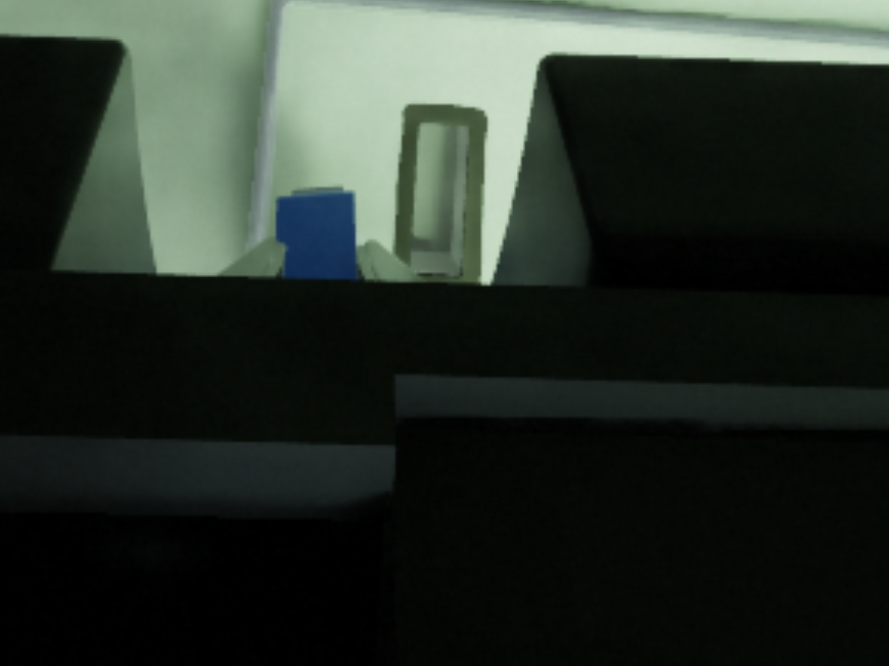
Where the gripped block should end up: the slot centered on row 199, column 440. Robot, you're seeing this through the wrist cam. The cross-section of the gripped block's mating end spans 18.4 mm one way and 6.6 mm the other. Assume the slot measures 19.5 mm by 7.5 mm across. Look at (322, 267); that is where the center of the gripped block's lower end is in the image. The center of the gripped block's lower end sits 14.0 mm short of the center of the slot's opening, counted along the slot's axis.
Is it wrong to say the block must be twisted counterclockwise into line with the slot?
Yes
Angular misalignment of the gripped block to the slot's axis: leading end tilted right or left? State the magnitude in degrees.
Right, 2 degrees
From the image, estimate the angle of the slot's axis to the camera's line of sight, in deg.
16 degrees
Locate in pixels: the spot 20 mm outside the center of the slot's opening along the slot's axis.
(461, 243)
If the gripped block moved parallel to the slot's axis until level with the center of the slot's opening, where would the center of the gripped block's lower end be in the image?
(318, 233)
